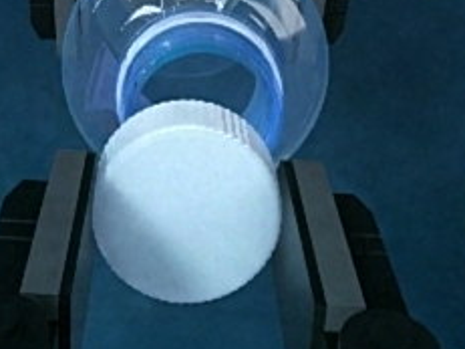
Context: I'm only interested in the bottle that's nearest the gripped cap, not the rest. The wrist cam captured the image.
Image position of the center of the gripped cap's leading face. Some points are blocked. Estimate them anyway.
(185, 185)
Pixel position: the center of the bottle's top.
(202, 119)
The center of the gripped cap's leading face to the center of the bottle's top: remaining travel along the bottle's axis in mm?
2.3 mm
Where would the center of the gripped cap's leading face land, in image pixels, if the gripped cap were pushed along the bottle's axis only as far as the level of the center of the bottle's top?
(185, 180)
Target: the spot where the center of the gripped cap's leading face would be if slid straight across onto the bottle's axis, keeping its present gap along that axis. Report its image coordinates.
(203, 124)
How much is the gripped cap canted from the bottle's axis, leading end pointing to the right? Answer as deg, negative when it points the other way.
0
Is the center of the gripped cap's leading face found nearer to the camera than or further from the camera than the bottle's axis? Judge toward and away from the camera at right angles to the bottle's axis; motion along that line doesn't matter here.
further
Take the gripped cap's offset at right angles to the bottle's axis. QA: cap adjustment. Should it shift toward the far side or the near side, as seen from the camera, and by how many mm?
Near side, 10.8 mm
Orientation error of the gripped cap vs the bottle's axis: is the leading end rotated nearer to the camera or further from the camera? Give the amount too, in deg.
1° nearer
